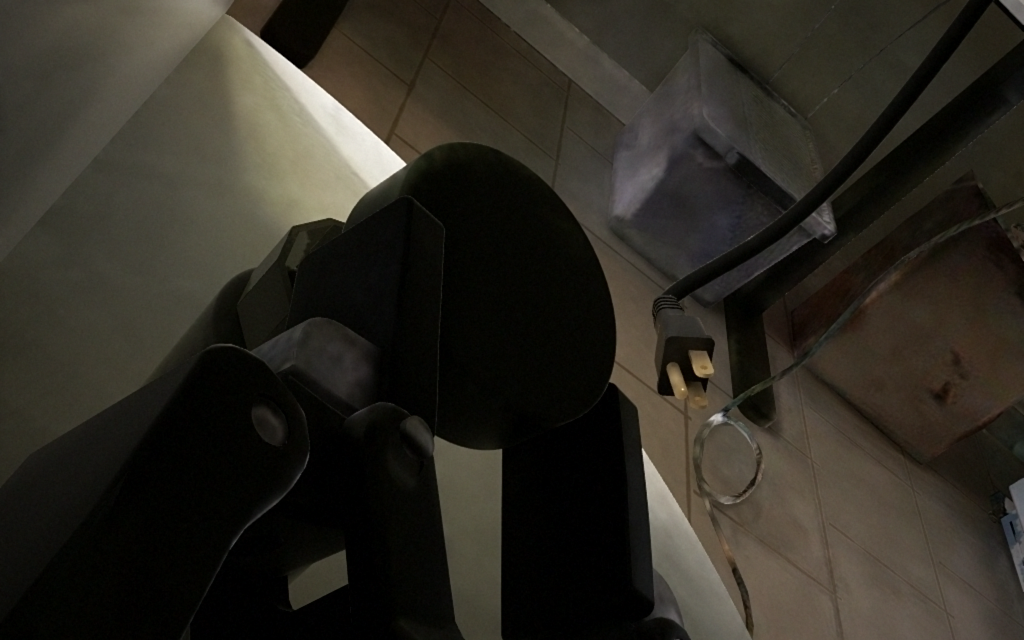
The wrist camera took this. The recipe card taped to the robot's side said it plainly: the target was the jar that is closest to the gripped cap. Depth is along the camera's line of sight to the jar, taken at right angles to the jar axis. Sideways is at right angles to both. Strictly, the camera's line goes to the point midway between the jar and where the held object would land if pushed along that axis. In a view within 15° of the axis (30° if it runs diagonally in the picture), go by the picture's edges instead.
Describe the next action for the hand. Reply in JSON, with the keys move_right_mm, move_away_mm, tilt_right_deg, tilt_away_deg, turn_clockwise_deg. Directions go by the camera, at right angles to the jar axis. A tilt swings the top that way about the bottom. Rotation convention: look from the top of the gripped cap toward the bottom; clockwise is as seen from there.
{"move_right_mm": -7.8, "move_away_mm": 2.8, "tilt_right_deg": -11, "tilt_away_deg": 12, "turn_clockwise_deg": 0}
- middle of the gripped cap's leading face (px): (451,312)
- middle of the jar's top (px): (382,311)
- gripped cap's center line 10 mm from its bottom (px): (496,288)
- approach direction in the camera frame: [-0.64, 0.60, 0.48]
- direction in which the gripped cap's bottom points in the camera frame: [-0.69, 0.36, 0.63]
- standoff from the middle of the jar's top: 10.4 mm
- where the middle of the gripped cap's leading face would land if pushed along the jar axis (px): (411,353)
